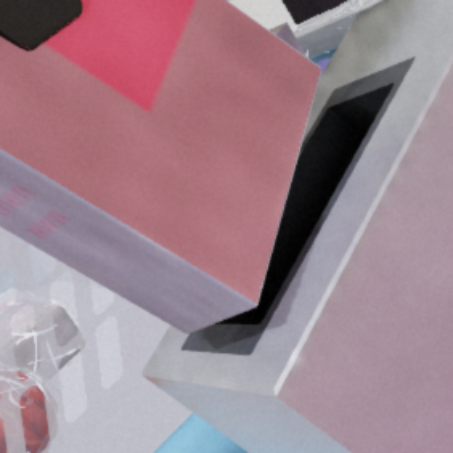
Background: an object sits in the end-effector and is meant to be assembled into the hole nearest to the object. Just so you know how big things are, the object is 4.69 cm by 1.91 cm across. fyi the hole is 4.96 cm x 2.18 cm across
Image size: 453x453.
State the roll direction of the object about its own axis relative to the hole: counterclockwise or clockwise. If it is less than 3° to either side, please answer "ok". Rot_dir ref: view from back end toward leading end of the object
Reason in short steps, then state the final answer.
Across its leading end, its midline runs from (220, 322) to (289, 90)
Matched to the hole, that would run from (199, 326) to (310, 79)
So it's rolled about 15° counterclockwise
=> Counterclockwise

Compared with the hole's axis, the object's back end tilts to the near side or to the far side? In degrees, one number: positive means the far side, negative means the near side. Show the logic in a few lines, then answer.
If it were straight, the object would be seen about 71° from end-on
It's seen about 67° from end-on
Its back end leans 71 - 67 = 4° to the near side, so its leading end points to the far side
=> -4

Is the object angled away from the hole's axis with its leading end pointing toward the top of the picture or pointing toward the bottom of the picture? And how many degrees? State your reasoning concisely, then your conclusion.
Leading end at (258, 196)
30 mm back along its center line: (108, 99)
If it were straight, that would be at (117, 82)
The difference has a component of 17.6 px toward the bottom of the picture
At about 6.38 px/mm, that's 17.6 / 6.38 = 2.8 mm
Its back end leans asin(2.8 / 30) = 5° that way, so its leading end points toward the top of the picture
=> Up, 5°

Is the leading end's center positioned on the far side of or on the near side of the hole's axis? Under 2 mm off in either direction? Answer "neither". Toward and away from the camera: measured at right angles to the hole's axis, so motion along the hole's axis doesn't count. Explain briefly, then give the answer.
Leading end at (258, 196), hole at (298, 202)
Gap along the axis ≈ 9.0 mm
Pushed straight in, it lands at (298, 228)
Its miss has a component of 15.9 px to the near side
Scale that way ≈ 2.15 px/mm
Offset = 15.9 / 2.15 = 7.4 mm
=> Near side
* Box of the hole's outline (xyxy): [201, 82, 395, 324]
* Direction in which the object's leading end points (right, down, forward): [0.80, 0.53, 0.28]
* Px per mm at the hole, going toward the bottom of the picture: 5.7
